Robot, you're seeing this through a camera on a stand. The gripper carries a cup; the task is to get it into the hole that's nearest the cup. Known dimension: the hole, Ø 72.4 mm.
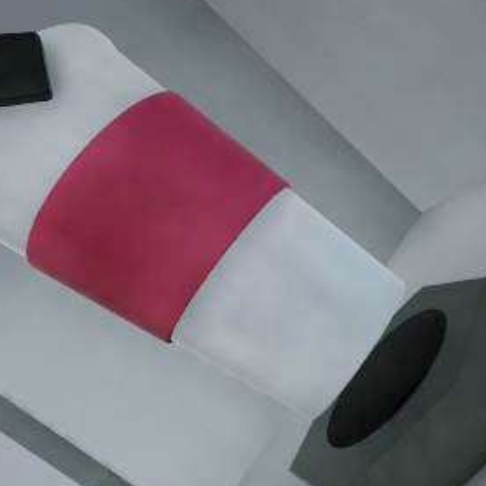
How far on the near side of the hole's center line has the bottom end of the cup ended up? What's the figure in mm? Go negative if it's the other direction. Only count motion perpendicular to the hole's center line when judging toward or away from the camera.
0
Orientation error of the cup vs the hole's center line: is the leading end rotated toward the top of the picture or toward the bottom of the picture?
Up
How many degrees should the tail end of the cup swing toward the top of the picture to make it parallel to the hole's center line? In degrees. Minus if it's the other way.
+6
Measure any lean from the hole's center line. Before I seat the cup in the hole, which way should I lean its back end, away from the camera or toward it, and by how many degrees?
Toward the camera, by 10 degrees.
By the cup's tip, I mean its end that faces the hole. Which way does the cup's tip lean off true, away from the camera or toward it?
Toward
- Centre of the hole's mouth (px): (385, 374)
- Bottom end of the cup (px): (359, 349)
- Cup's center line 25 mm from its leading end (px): (310, 316)
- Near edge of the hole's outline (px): (410, 396)
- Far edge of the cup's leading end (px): (354, 343)
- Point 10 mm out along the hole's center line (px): (368, 360)
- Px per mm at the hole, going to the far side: 0.8
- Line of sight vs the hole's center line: 70 degrees
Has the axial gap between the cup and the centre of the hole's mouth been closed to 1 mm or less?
No
